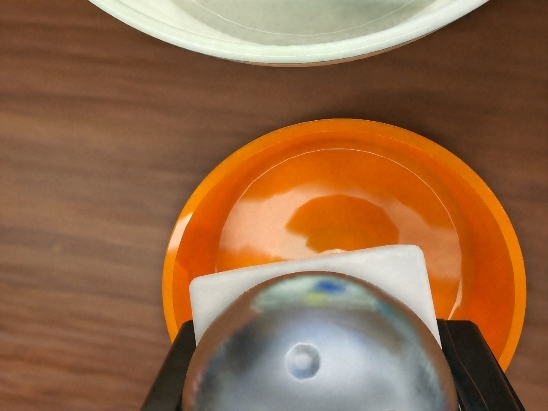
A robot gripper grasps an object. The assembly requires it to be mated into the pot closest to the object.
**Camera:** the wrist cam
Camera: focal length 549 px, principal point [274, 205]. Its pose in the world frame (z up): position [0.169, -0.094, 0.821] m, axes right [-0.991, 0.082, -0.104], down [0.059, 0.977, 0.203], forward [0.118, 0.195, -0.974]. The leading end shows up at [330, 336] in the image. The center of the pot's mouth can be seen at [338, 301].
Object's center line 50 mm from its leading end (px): [323, 375]
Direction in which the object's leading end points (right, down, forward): [0.12, 0.13, 0.98]
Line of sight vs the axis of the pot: 22°
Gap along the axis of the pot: 18.8 mm
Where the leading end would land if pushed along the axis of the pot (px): [330, 303]
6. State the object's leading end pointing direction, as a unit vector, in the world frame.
[0.01, 0.33, -0.94]
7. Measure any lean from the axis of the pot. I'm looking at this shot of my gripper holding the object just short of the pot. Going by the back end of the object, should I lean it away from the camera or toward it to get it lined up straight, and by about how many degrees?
Away from the camera, 19°
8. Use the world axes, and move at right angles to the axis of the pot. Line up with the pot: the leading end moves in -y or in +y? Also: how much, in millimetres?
-y, 0.6 mm
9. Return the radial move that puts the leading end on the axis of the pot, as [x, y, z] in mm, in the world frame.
[-2.0, -0.6, 0.0]
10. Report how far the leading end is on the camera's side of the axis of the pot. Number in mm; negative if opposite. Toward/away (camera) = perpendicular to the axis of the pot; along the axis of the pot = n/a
-0.7
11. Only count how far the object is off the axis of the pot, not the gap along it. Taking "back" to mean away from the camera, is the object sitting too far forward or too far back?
too far back
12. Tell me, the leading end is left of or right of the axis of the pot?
Left
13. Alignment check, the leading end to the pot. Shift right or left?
Right
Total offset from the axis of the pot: 2.1 mm
